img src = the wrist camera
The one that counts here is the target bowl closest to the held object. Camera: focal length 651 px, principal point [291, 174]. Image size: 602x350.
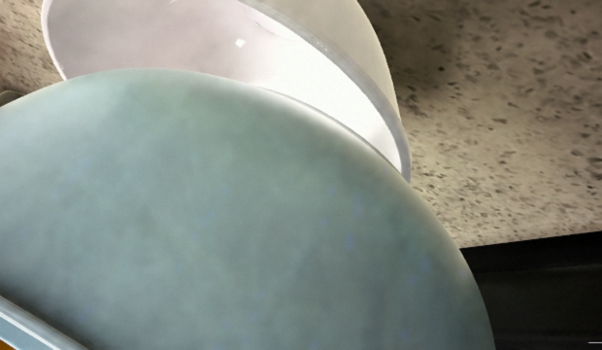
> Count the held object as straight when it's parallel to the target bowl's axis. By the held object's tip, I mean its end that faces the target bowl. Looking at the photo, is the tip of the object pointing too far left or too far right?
It's pointing too far right.

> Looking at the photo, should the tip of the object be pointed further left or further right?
It should be pointed further left.

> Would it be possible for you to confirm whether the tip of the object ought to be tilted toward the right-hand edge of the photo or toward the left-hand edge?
It ought to be tilted toward the left-hand edge.

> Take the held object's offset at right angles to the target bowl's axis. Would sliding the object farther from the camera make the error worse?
No

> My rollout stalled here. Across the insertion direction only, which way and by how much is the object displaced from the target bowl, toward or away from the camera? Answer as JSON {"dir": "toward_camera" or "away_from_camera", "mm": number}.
{"dir": "toward_camera", "mm": 13.3}

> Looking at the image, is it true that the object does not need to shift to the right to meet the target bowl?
Yes
